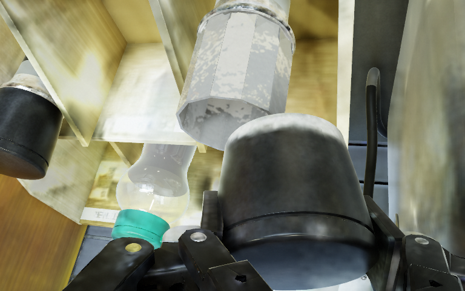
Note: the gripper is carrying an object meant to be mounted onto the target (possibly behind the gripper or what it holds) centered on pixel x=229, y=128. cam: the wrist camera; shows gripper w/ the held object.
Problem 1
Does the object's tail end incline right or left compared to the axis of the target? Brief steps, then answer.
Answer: Leading end at [283, 148]
50 mm back along its center line: [292, 265]
If it were straight, that would be at [268, 267]
The difference has a component of 21.3 px right
At about 2.77 px/mm, that's 21.3 / 2.77 = 7.7 mm
Its tail end leans asin(7.7 / 50) = 9° that way, so its leading end points left
So: right

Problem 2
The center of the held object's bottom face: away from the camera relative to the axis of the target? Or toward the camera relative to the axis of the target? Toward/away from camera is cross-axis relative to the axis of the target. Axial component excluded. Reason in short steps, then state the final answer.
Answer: Leading end at [283, 148], target at [229, 128]
Gap along the axis ≈ 9.5 mm
Pushed straight on, it lands at [286, 129]
Its miss has a component of 7.8 px toward the camera
Scale that way ≈ 1.14 px/mm
Offset = 7.8 / 1.14 = 6.8 mm
So: toward

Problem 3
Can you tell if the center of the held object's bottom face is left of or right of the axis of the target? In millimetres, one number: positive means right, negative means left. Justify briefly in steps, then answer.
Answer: Leading end at [283, 148], target at [229, 128]
Gap along the axis ≈ 9.5 mm
Pushed straight on, it lands at [286, 129]
Its miss has a component of 56.5 px right
Scale that way ≈ 2.25 px/mm
Offset = 56.5 / 2.25 = 25.1 mm
So: +25.1

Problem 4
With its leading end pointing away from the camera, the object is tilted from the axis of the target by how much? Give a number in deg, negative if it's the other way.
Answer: +6

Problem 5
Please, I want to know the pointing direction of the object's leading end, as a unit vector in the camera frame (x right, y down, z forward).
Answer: [0.01, -0.83, 0.56]

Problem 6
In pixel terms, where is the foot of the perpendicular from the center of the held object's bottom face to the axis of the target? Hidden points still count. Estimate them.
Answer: [225, 146]

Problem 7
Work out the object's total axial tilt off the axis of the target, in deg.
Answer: 11°
